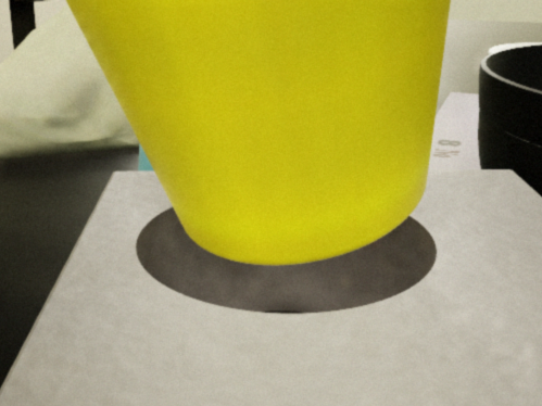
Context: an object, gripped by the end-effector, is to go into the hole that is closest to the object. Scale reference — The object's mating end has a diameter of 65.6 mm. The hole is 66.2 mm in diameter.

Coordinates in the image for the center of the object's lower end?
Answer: [301, 194]
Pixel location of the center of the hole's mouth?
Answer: [285, 237]
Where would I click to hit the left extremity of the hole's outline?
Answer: [138, 234]
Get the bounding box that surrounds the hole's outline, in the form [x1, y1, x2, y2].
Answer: [136, 186, 436, 313]
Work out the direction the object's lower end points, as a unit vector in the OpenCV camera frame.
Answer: [0.18, 0.75, 0.64]
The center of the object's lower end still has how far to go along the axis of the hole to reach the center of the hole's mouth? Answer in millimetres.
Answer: 8 mm
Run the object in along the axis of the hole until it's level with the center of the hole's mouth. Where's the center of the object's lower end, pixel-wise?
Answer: [300, 228]
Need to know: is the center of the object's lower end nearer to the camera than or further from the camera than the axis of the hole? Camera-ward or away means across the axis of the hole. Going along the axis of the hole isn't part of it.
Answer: Further
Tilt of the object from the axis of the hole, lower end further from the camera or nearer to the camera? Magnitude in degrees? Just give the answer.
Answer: 10° further
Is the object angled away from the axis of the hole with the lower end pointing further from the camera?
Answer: Yes
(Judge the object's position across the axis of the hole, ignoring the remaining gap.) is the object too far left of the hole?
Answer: no
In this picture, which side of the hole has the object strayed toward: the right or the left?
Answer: It has strayed toward the right.
